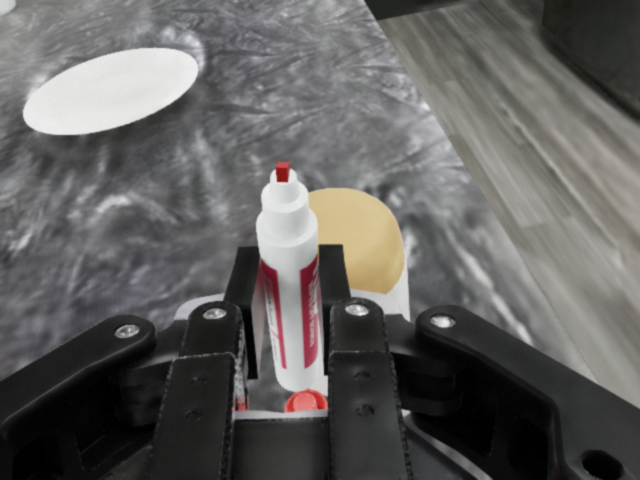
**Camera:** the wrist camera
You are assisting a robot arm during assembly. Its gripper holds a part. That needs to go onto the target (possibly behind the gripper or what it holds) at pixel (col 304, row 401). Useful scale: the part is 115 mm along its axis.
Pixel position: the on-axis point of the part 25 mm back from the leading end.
[294, 342]
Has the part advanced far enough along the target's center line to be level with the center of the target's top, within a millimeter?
no
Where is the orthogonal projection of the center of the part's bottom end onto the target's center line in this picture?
[297, 378]
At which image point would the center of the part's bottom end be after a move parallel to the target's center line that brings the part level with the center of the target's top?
[303, 395]
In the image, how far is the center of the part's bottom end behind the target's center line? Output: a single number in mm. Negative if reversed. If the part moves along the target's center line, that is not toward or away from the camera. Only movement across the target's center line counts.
3
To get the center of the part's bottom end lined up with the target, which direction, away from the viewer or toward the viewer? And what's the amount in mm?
toward, 3 mm
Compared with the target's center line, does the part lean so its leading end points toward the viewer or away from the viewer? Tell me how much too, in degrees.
away, 11°
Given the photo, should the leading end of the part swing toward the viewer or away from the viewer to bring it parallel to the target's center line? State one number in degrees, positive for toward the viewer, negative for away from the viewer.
11
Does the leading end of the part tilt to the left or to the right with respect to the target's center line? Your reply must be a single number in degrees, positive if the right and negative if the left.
-5
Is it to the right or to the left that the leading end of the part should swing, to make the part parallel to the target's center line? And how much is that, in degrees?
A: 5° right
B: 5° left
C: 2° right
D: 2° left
A
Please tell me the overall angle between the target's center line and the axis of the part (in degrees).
12°
